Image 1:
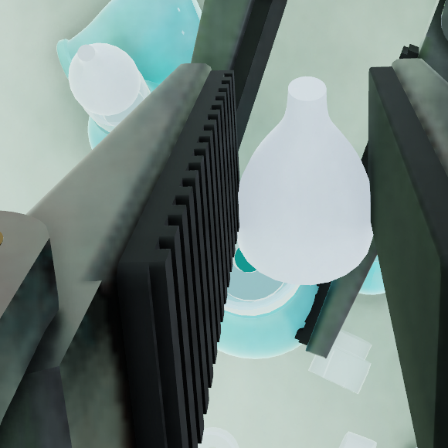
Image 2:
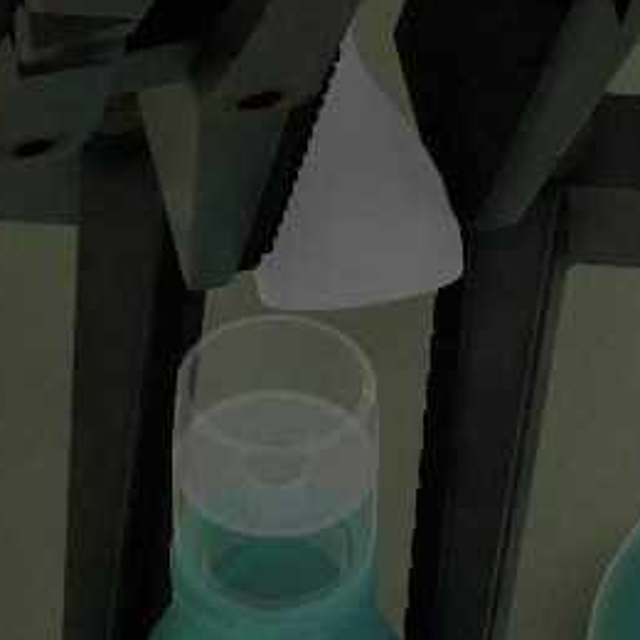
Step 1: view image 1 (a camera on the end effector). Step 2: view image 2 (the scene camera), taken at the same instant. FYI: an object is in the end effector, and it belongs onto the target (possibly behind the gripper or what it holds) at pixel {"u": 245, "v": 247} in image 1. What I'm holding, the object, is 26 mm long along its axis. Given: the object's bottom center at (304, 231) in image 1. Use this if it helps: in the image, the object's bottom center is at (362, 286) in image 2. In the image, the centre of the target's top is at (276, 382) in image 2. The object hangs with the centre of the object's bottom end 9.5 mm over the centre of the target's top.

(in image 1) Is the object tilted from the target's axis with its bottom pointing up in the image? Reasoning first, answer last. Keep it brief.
Bottom at (304, 231)
20 mm back along its center line: (306, 126)
If it were straight, that would be at (308, 209)
The difference has a component of 89.2 px up in the image
At about 8.03 px/mm, that's 89.2 / 8.03 = 11.1 mm
Its tail end leans asin(11.1 / 20) = 34° that way, so its bottom points down in the image
Answer: no
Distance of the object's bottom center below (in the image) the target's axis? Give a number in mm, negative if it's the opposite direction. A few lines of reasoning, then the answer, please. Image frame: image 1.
Bottom at (304, 231), target at (245, 247)
Gap along the axis ≈ 9.5 mm
Pushed straight on, it lands at (302, 239)
Its miss has a component of 8.0 px up in the image
Scale that way ≈ 6.45 px/mm
Offset = 8.0 / 6.45 = 1.2 mm
Answer: -1.2
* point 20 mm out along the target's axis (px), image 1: (238, 230)
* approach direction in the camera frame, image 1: [-0.03, 0.12, 0.99]
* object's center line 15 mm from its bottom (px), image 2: (340, 130)
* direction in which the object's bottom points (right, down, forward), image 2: [0.14, 0.97, 0.21]
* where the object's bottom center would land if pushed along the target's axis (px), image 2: (361, 357)
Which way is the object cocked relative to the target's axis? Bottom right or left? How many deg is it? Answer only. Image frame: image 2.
right, 8 degrees
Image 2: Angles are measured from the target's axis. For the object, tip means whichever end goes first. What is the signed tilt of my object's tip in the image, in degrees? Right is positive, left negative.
8°
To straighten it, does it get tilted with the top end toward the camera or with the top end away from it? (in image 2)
Top toward
